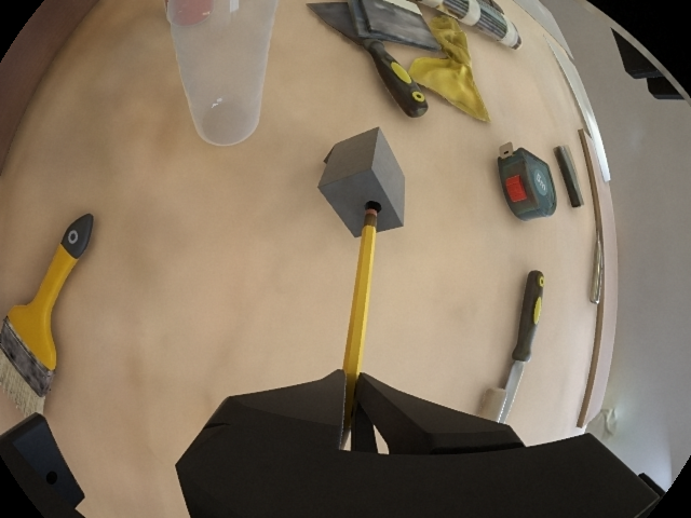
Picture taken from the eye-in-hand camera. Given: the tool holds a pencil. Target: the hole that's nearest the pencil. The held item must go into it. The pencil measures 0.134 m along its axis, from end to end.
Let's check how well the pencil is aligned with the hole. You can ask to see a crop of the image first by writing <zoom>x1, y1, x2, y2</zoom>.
<zoom>310, 180, 420, 290</zoom>
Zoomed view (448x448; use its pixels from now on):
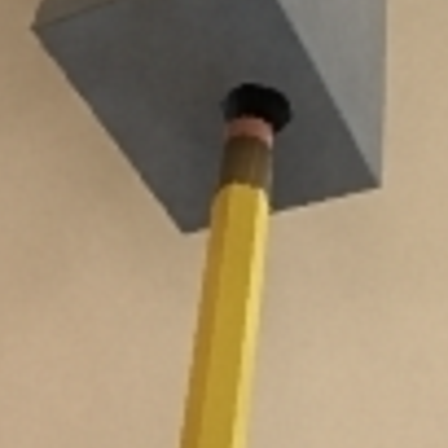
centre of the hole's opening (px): [256, 110]
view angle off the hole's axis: 42°
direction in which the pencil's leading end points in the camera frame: [0.14, -0.80, 0.58]
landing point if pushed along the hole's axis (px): [251, 119]
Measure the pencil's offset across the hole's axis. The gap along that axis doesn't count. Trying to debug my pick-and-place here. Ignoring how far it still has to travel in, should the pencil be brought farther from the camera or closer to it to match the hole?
Closer
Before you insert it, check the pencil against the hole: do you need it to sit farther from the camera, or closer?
Closer
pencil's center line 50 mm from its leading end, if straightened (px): [203, 415]
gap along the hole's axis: 2.8 mm
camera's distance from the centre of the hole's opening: 16.7 cm
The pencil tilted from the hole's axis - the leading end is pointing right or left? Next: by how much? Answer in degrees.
left, 2°
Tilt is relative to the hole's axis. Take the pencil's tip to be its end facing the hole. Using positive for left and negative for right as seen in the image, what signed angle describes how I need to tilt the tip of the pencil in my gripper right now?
-2°
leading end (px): [249, 132]
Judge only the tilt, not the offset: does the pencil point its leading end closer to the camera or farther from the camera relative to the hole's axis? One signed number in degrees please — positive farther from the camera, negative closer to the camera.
-1
